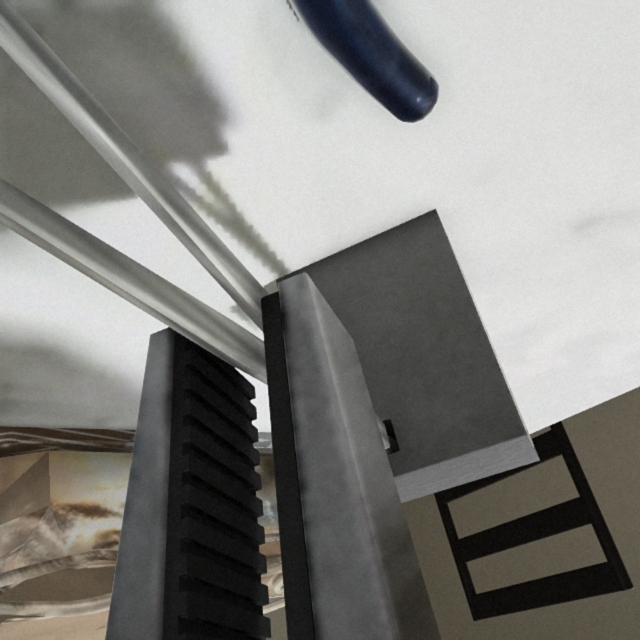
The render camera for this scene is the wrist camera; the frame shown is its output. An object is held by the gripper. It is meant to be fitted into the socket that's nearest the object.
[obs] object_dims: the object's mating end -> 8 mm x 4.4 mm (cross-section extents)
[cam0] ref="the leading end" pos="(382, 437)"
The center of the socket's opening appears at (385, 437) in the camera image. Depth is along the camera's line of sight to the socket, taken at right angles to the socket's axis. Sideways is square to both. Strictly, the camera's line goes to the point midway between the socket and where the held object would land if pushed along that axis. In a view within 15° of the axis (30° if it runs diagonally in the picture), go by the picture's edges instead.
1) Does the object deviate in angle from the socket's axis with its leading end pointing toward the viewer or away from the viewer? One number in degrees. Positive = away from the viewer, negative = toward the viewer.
-3

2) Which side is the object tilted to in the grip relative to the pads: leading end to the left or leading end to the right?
right

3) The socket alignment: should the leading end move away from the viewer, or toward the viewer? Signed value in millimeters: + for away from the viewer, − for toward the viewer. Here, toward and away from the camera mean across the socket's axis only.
0.2

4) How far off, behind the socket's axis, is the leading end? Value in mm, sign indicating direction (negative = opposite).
-0.2

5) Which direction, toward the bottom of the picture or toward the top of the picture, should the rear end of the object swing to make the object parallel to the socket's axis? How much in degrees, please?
down, 3°

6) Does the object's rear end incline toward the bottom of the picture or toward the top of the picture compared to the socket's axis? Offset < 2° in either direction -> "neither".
up

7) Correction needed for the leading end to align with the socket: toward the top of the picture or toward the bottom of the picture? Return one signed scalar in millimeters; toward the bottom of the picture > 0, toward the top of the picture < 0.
-0.4

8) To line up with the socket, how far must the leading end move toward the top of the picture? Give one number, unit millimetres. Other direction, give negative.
0.4
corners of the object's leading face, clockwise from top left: (375, 426), (384, 423), (390, 448), (381, 451)
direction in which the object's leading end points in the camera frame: [0.41, 0.42, 0.81]
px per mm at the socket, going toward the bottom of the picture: 3.9
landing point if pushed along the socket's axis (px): (385, 439)
